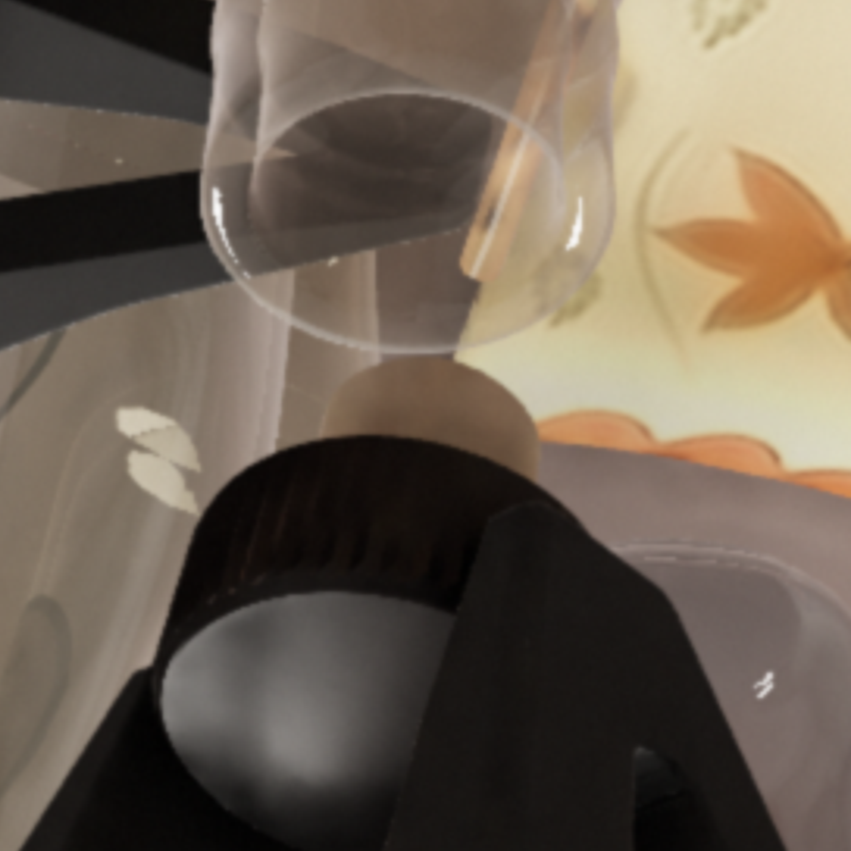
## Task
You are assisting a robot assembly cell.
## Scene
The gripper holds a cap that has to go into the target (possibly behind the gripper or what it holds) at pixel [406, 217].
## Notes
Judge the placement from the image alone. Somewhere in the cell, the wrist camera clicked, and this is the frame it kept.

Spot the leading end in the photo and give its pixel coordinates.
(432, 431)
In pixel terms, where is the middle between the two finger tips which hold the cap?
(391, 629)
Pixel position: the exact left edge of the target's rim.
(247, 210)
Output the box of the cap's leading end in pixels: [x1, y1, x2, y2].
[325, 349, 541, 509]
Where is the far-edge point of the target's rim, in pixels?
(402, 326)
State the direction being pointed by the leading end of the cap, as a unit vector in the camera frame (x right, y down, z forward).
[0.19, -0.61, 0.77]
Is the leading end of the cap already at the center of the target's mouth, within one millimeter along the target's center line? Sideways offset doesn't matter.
No
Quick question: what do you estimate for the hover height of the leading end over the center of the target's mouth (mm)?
13.1 mm
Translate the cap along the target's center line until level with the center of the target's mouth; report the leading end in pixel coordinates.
(437, 297)
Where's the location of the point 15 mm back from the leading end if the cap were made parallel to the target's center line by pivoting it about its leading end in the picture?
(426, 606)
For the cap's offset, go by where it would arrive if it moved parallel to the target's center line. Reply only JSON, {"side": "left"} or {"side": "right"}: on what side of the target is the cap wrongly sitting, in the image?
{"side": "right"}
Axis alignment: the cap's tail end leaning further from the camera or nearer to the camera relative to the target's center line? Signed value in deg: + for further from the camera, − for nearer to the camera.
-6
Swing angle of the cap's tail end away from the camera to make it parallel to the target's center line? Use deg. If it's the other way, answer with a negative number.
6
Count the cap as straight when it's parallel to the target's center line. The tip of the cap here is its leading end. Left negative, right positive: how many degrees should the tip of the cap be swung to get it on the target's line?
-6°
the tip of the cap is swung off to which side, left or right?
right
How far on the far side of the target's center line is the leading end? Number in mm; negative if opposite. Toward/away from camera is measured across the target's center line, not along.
8.2
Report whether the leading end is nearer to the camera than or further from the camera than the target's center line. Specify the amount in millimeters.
Further, 8.2 mm
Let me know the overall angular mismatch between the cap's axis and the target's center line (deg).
9 degrees
